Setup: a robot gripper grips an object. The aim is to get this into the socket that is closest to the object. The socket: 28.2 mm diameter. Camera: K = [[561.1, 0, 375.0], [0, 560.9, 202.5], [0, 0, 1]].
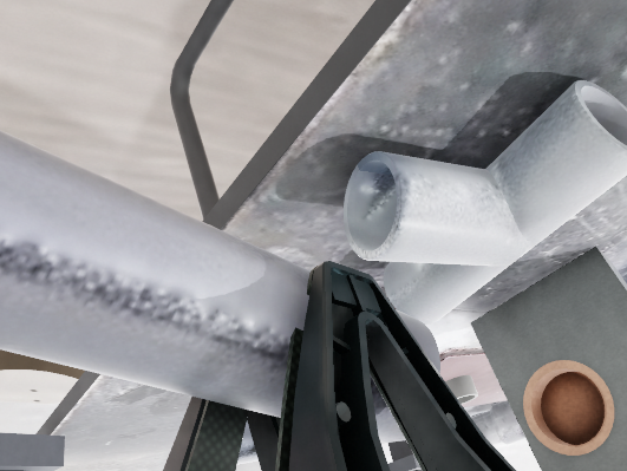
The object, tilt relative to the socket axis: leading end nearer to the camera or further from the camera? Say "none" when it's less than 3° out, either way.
nearer
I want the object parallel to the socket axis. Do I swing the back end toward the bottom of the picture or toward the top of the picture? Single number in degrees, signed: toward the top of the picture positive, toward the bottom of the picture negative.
-7
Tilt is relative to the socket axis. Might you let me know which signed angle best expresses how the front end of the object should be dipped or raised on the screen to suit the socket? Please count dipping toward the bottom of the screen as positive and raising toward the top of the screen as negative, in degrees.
-7°
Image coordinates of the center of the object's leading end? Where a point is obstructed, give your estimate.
(393, 376)
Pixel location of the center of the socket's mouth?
(566, 406)
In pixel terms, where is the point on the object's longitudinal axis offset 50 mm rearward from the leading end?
(187, 305)
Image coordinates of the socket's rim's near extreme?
(605, 412)
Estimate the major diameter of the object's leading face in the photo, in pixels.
128 px
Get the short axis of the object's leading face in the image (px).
87 px
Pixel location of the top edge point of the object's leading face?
(406, 316)
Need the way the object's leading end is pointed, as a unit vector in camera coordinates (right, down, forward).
[0.70, 0.42, 0.58]
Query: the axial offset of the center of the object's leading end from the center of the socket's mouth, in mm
127.0 mm
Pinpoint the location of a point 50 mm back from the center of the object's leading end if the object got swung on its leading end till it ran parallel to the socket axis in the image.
(214, 347)
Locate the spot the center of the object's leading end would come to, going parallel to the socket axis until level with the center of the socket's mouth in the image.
(566, 405)
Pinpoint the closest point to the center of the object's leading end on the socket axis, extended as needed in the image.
(393, 378)
